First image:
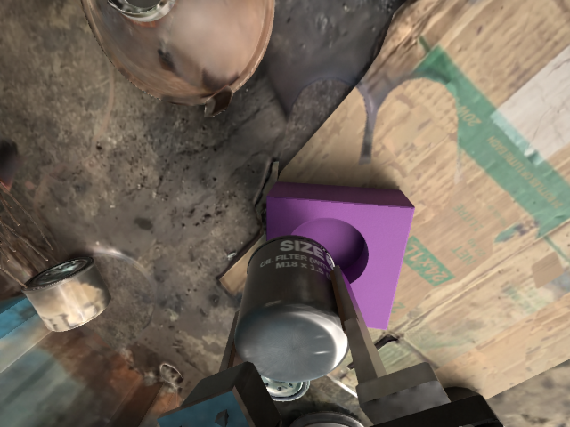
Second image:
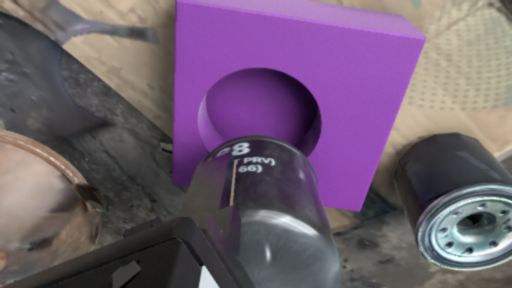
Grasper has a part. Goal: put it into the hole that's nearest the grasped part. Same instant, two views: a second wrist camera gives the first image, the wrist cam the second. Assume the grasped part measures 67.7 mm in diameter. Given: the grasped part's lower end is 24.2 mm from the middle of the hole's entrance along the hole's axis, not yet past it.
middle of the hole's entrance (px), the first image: (325, 255)
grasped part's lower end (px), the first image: (291, 271)
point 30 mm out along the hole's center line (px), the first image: (325, 276)
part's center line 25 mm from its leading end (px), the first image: (291, 293)
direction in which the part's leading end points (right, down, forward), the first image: [0.01, -0.43, 0.90]
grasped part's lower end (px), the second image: (255, 190)
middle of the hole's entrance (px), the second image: (259, 126)
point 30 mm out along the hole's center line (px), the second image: (255, 156)
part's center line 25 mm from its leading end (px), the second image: (255, 217)
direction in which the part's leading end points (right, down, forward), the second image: [-0.01, -0.41, 0.91]
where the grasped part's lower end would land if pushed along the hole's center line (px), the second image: (257, 165)
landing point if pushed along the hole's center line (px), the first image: (294, 255)

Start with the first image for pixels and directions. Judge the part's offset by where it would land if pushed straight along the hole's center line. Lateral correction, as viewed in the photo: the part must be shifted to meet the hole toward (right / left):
Right

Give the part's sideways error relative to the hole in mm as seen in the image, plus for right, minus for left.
-26 mm

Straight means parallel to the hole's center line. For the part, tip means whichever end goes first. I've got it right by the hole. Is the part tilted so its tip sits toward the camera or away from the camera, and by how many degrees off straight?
Tip toward the camera, 2.6°

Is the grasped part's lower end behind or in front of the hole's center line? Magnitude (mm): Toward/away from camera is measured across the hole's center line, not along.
4 mm behind

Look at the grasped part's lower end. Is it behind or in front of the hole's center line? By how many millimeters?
4 mm behind

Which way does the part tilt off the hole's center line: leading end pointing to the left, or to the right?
left

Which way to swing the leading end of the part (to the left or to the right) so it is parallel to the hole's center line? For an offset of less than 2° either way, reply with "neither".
right

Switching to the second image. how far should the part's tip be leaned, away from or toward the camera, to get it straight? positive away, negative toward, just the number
-8.3°
